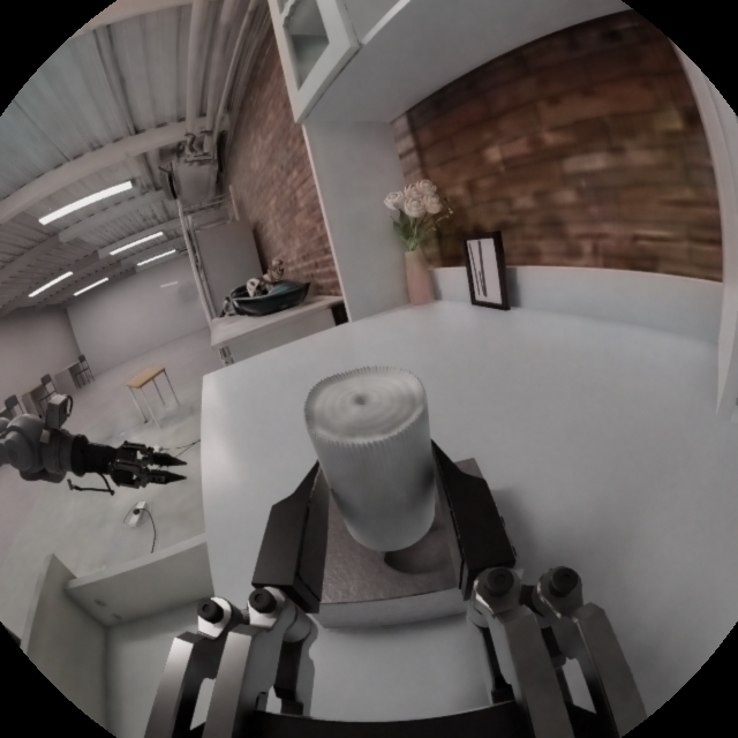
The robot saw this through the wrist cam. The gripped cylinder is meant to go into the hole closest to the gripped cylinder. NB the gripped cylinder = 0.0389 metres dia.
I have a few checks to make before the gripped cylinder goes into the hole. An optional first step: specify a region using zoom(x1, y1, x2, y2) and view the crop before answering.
zoom(210, 300, 540, 630)
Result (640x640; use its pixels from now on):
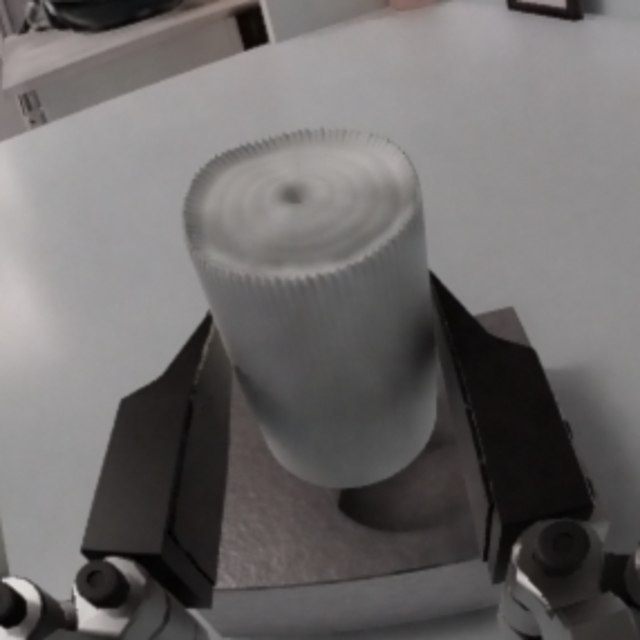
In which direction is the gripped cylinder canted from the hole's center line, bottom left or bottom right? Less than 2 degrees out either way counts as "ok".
ok
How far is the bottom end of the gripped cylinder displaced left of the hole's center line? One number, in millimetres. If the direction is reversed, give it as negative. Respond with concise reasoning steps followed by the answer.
Bottom at (349, 414), hole at (406, 458)
Gap along the axis ≈ 18.7 mm
Pushed straight in, it lands at (362, 462)
Its miss has a component of 43.7 px left
Scale that way ≈ 4.23 px/mm
Offset = 43.7 / 4.23 = 10.3 mm
So: +10.3
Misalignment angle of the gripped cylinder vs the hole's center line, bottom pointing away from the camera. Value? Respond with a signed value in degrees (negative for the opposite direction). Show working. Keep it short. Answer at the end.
If it were straight, the gripped cylinder would be seen about 42° from end-on
It's seen about 32° from end-on
Its back end leans 42 - 32 = 10° towards the camera, so its bottom points away from the camera
So: +10
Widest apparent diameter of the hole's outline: 172 px
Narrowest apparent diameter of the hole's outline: 134 px
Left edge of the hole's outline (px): (321, 478)
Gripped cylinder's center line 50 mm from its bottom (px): (310, 253)
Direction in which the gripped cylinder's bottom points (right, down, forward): [0.17, 0.84, 0.52]
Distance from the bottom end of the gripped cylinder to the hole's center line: 10.5 mm
